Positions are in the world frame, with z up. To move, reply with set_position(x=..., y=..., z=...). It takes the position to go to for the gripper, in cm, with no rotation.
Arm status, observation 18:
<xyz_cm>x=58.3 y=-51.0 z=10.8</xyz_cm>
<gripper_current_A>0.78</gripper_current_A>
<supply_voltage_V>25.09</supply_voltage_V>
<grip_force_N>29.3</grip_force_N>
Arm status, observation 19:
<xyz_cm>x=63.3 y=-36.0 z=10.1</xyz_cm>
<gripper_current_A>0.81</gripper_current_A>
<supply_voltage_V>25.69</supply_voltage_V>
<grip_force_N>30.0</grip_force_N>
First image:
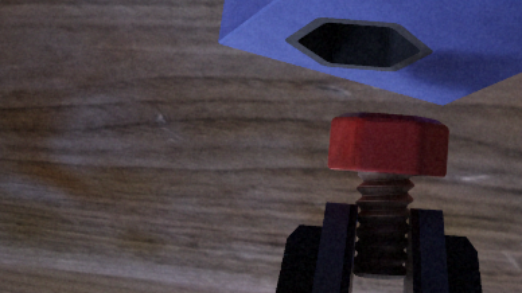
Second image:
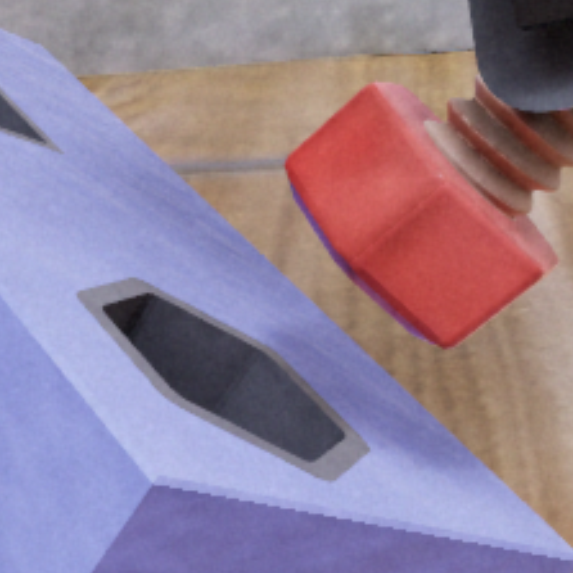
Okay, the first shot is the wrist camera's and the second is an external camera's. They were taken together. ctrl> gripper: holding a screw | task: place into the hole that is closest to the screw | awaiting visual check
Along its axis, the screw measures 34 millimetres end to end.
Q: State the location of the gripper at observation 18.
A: x=58.3 y=-51.0 z=10.8

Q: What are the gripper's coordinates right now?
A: x=63.3 y=-36.0 z=10.1
